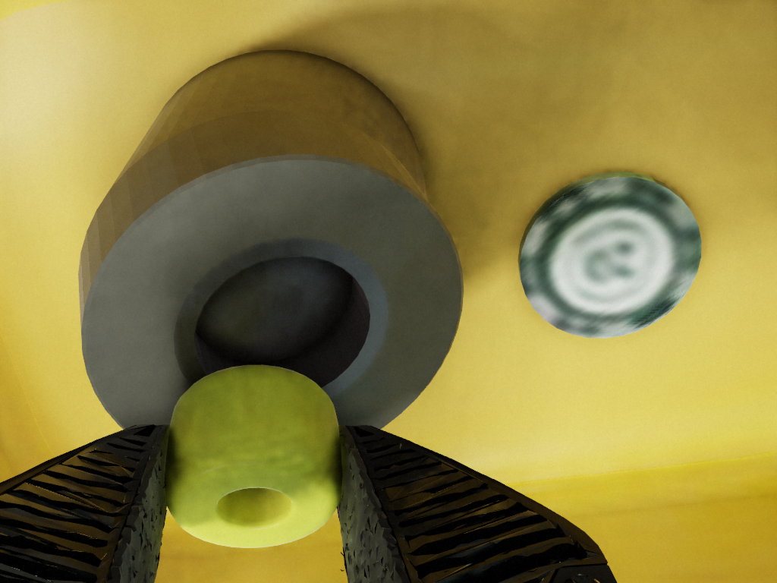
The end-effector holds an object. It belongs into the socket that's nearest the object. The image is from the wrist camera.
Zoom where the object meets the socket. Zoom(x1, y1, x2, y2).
zoom(110, 110, 580, 580)
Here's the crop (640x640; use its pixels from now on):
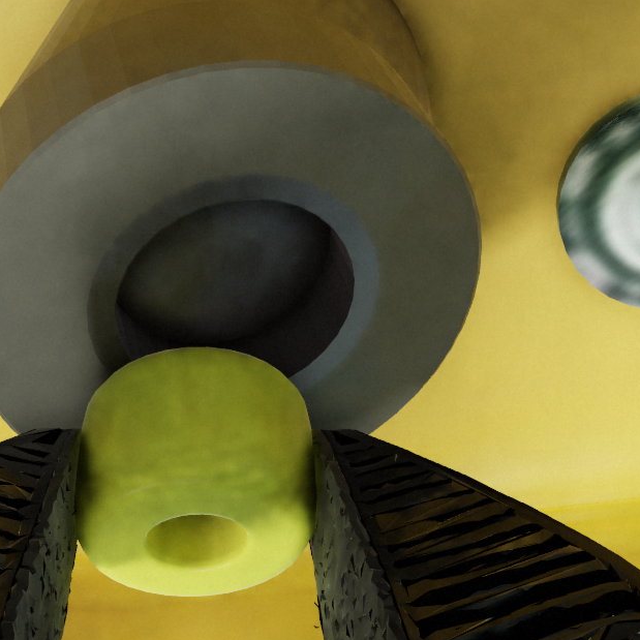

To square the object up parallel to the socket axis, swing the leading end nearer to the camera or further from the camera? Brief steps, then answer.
Leading end at x=197, y=409
10 mm back along its center line: x=197, y=476
If it were straight, that would be at x=212, y=464
The difference has a component of 9.2 px further from the camera
At about 6.01 px/mm, that's 9.2 / 6.01 = 1.5 mm
Its tail end leans asin(1.5 / 10) = 9° that way, so its leading end points nearer to the camera
=> further

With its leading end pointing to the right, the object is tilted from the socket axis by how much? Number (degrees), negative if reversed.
13

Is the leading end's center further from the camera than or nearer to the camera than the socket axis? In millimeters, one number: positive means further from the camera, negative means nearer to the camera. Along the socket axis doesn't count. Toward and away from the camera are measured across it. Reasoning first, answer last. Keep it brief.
Leading end at x=197, y=409, socket at x=237, y=302
Gap along the axis ≈ 5.6 mm
Pushed straight in, it lands at x=189, y=380
Its miss has a component of 59.9 px further from the camera
Scale that way ≈ 6.1 px/mm
Offset = 59.9 / 6.1 = 9.8 mm
=> 9.8

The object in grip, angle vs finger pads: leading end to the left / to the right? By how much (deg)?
0°

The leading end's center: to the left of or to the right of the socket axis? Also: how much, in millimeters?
8.7 mm left

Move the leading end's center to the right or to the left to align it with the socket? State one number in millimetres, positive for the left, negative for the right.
-8.7
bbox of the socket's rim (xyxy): [115, 198, 354, 396]
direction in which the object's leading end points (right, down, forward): [-0.10, -0.71, 0.69]
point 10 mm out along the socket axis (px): x=255, y=351
